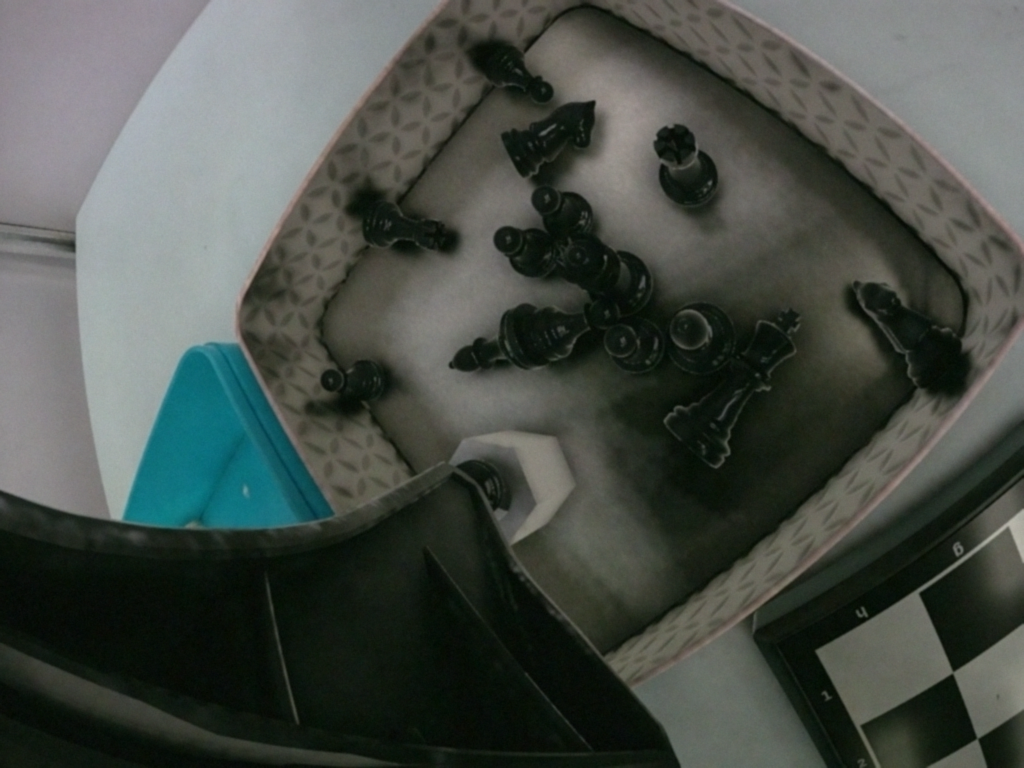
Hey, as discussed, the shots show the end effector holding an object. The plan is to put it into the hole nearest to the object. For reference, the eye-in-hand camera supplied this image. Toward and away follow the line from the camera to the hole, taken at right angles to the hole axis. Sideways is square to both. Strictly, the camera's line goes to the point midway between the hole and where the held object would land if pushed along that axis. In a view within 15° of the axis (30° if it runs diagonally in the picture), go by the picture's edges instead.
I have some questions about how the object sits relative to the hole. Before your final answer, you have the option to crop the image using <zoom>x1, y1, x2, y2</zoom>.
<zoom>390, 430, 520, 560</zoom>
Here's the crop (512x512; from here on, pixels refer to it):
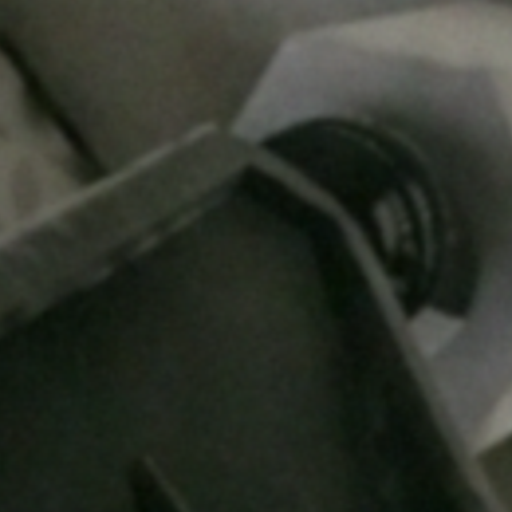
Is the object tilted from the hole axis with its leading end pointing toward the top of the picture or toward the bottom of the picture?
Up
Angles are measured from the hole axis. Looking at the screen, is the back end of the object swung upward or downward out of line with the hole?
downward
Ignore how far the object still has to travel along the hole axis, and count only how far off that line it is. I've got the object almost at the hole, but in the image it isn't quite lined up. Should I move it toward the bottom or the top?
bottom
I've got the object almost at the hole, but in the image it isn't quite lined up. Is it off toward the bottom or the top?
top
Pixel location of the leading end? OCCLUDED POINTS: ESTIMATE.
[350, 223]
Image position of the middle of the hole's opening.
[370, 249]
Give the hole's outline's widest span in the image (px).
242 px
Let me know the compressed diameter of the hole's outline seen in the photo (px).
205 px
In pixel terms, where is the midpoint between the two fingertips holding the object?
[88, 189]
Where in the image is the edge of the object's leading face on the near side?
[444, 189]
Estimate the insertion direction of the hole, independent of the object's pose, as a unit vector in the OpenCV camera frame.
[0.45, 0.00, 0.89]
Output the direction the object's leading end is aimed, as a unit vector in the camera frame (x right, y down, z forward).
[0.42, -0.08, 0.90]
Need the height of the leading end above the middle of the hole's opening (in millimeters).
2 mm
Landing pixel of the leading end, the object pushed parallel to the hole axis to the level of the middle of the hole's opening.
[361, 219]
